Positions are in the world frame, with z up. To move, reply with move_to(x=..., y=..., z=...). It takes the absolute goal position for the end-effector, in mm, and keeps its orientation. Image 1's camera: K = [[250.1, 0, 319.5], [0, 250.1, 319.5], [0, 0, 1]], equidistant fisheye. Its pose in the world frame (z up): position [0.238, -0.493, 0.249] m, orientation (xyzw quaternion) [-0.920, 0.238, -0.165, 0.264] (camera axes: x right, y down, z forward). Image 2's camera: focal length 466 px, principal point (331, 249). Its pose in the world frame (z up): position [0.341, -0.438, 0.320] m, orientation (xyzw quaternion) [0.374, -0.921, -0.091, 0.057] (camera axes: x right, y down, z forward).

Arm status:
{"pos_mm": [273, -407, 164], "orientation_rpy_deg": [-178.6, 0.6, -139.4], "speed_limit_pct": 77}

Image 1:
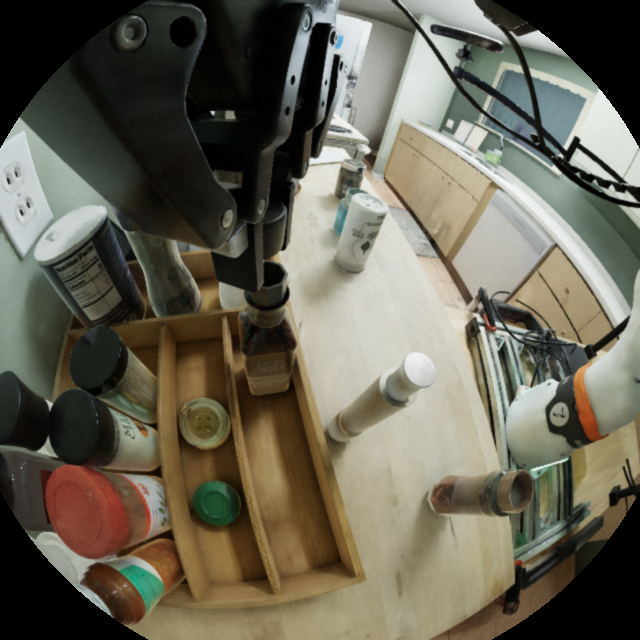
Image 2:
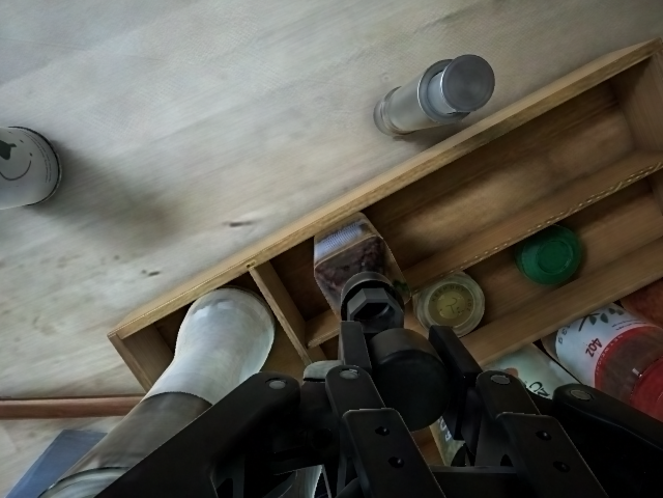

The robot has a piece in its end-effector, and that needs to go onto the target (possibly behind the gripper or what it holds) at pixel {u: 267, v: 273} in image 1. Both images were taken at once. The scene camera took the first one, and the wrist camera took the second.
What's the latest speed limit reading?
77%

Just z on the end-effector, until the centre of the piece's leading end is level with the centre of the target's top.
move_to(x=273, y=-407, z=141)
